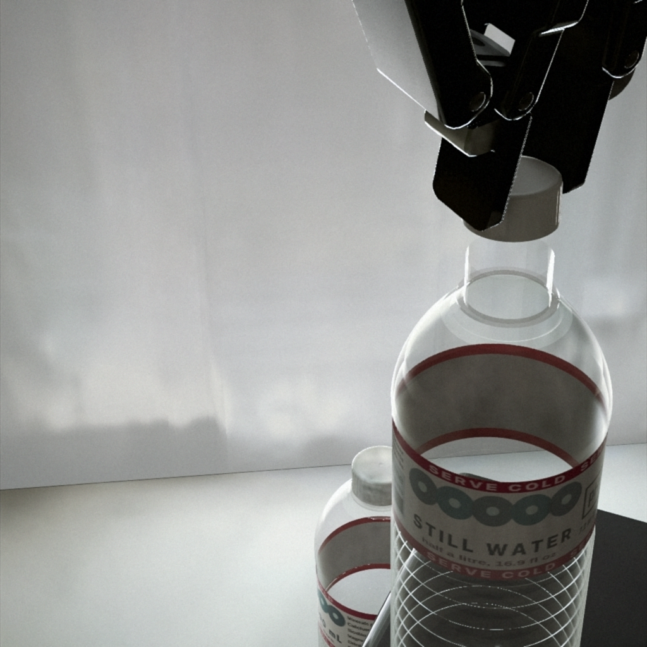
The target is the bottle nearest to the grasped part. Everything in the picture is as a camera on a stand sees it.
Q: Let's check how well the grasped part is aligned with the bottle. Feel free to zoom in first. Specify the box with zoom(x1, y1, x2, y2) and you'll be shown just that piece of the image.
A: zoom(400, 150, 630, 380)
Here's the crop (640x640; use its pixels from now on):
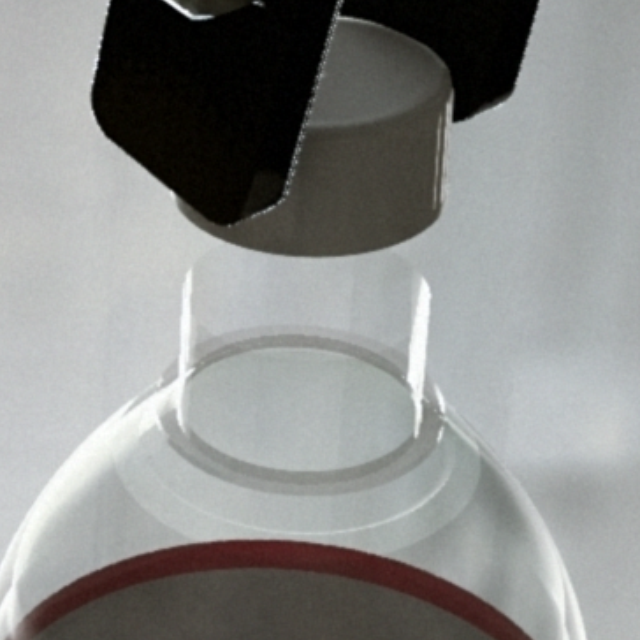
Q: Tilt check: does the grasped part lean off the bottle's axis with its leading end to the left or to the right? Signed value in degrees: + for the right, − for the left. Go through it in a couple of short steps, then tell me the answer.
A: Leading end at (308, 187)
10 mm back along its center line: (313, 98)
If it were straight, that would be at (315, 100)
The difference has a component of 2.5 px to the left
At about 10.3 px/mm, that's 2.5 / 10.3 = 0.2 mm
Its back end leans asin(0.2 / 10) = 1° that way, so its leading end points to the right
So: 1
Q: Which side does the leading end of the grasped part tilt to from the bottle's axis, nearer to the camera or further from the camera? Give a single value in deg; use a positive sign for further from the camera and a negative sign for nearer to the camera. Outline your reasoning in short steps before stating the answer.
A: If it were straight, the grasped part would be seen about 58° from end-on
It's seen about 61° from end-on
Its back end leans 61 - 58 = 3° further from the camera, so its leading end points nearer to the camera
So: -3
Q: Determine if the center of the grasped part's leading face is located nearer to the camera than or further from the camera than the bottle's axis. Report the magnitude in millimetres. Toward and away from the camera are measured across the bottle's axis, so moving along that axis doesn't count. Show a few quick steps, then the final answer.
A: Leading end at (308, 187), bottle at (299, 399)
Gap along the axis ≈ 16.8 mm
Pushed straight on, it lands at (298, 327)
Its miss has a component of 72.7 px further from the camera
Scale that way ≈ 5.59 px/mm
Offset = 72.7 / 5.59 = 13.0 mm
So: further, 13.0 mm
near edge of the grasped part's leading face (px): (303, 257)
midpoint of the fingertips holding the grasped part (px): (292, 115)
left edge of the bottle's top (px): (154, 389)
